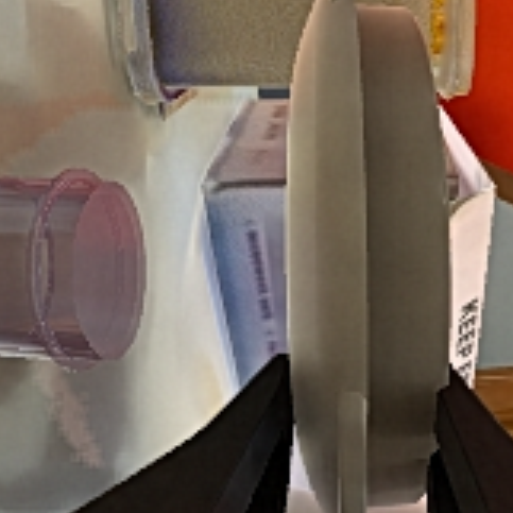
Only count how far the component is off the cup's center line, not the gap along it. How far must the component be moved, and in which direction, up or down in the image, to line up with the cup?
3.5 mm down
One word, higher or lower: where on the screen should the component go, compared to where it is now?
lower
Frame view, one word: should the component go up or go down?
down
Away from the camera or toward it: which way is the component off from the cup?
away
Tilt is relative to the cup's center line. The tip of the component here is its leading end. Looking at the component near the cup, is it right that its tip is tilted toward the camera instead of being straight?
Yes
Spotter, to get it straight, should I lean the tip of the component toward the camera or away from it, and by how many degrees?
Away from the camera, 3.3°
